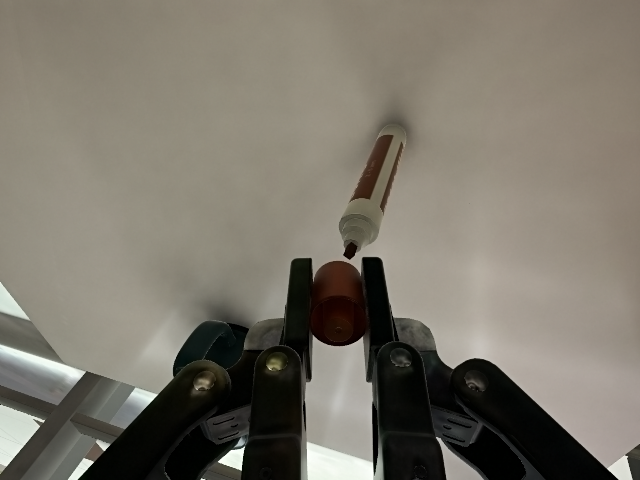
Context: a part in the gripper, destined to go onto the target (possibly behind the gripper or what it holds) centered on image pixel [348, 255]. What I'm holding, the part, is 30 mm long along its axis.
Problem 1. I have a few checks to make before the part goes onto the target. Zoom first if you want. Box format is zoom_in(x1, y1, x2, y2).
zoom_in(280, 220, 400, 340)
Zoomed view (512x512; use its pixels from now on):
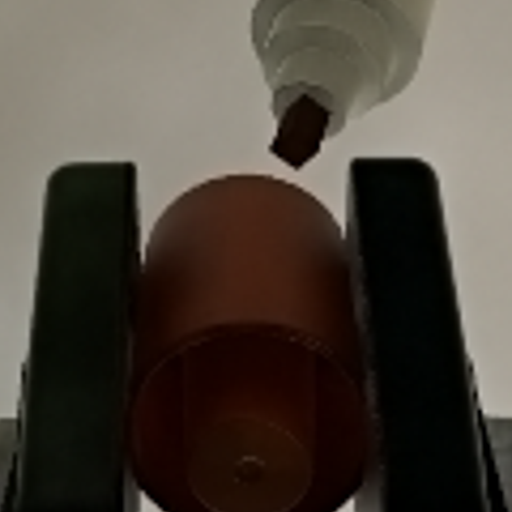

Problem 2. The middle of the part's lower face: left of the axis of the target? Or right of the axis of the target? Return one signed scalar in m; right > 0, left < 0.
0.000

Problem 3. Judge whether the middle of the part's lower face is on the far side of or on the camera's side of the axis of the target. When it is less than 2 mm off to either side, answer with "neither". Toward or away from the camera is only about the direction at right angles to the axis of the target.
neither

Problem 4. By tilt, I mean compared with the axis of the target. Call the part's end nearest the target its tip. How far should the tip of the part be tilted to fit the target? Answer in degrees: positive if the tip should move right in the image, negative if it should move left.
+10°

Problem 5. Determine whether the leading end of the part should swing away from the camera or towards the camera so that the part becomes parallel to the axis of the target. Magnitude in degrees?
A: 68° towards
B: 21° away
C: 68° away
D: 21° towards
D
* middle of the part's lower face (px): (246, 263)
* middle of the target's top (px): (292, 153)
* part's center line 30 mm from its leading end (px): (249, 469)
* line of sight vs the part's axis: 29°
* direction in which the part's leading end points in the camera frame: [0.03, -0.40, 0.92]
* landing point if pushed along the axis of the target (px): (288, 152)
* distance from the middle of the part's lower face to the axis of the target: 0.000 m
